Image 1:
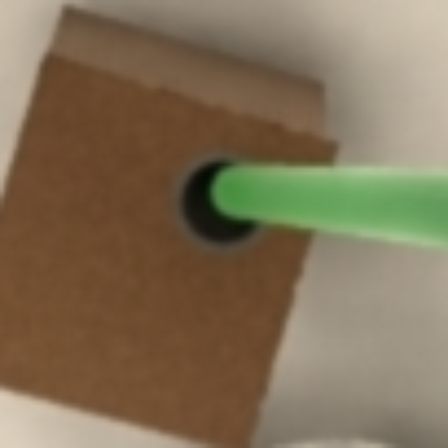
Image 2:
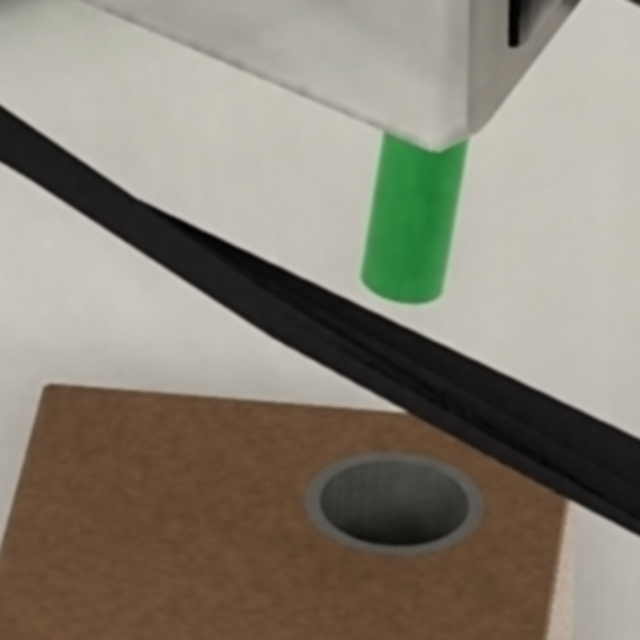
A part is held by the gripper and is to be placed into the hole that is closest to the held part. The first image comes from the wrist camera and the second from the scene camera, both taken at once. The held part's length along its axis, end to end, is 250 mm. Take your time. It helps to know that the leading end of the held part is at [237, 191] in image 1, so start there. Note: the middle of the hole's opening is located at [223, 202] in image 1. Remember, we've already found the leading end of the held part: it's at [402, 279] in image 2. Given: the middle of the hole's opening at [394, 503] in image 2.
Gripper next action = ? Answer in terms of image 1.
Tilt the part's back end 8° to the left, pivoting on its leading end. Move the part 2.2 mm toward the bottom of the picture. Then slide it straight in.
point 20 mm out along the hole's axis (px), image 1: [232, 205]
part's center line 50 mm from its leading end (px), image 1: [318, 199]
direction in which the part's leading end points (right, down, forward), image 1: [-0.29, -0.02, 0.96]
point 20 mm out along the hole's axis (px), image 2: [400, 316]
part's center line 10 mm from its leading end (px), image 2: [420, 184]
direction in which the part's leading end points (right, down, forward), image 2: [-0.16, 0.86, 0.48]
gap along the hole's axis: 22.4 mm
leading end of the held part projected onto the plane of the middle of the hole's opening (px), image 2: [395, 488]
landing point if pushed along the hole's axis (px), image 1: [226, 189]
